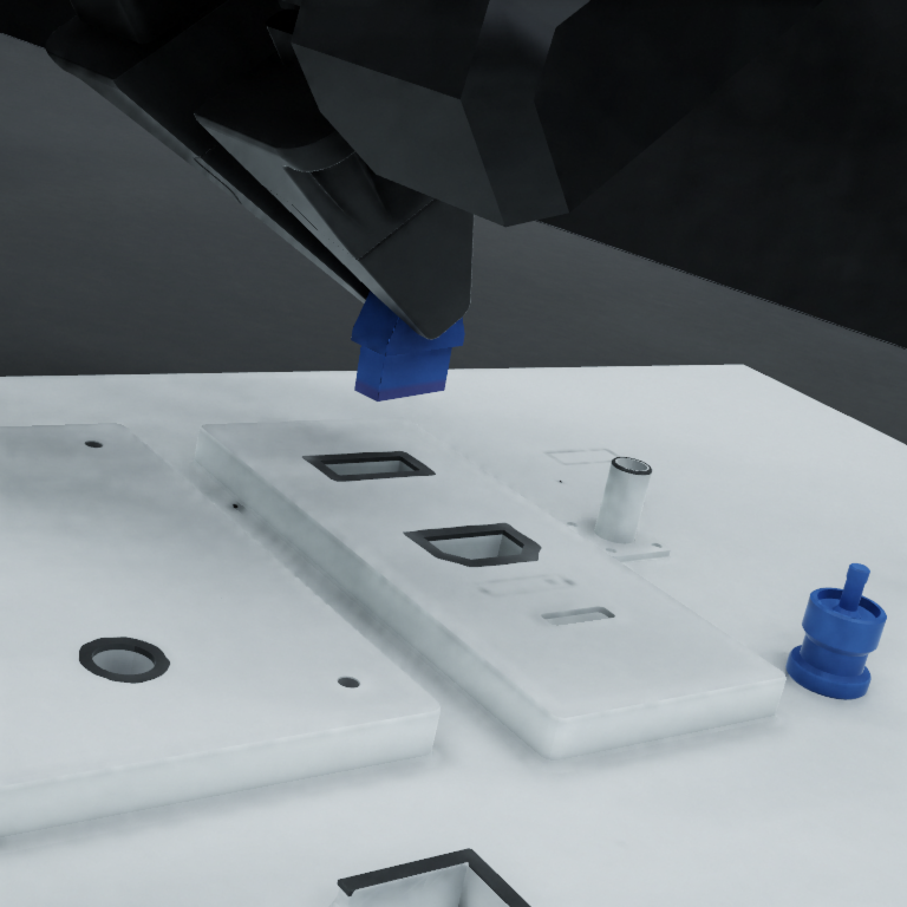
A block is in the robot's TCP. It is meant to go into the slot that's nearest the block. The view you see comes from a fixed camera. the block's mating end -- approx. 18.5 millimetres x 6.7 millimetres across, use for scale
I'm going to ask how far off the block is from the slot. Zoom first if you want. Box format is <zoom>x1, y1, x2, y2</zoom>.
<zoom>290, 310, 490, 510</zoom>
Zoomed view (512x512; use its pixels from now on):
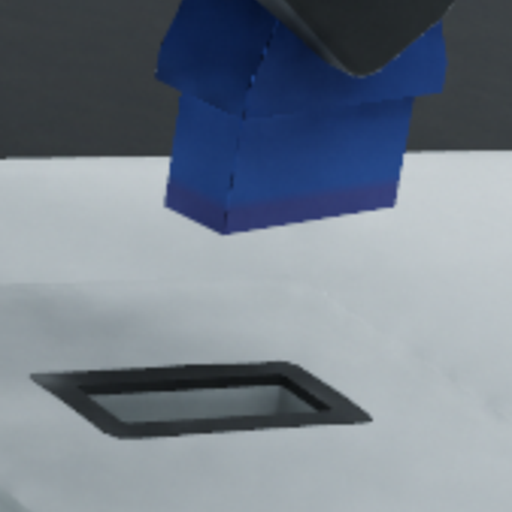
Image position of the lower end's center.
[280, 206]
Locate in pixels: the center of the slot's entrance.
[205, 398]
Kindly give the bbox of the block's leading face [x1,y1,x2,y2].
[162, 179, 396, 236]
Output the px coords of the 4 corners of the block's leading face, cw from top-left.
[162, 205], [335, 179], [396, 207], [222, 236]
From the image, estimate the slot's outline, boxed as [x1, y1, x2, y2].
[72, 374, 335, 423]
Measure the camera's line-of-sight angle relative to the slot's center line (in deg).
69.8°
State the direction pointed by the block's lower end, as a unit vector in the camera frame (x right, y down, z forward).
[-0.17, 0.92, 0.35]
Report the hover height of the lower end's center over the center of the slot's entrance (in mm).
16.0 mm
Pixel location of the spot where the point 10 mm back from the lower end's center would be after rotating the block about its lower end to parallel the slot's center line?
[306, 82]
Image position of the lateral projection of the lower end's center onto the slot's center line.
[244, 203]
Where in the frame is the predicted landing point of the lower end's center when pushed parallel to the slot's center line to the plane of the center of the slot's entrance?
[241, 400]
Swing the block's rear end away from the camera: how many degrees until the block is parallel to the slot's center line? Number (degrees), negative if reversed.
1.0
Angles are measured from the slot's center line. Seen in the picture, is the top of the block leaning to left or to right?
left
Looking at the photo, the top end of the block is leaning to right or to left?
left
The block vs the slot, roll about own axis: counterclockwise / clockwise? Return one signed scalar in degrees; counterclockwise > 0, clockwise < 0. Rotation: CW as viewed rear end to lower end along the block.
10.7
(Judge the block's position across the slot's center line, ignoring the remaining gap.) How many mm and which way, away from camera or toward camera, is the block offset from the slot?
1.1 mm away from the camera.
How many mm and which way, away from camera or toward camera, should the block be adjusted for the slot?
1.1 mm toward the camera.
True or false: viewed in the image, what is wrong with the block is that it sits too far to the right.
True
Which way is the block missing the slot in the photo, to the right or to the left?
It's missing it to the right.
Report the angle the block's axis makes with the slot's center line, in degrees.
2.0°
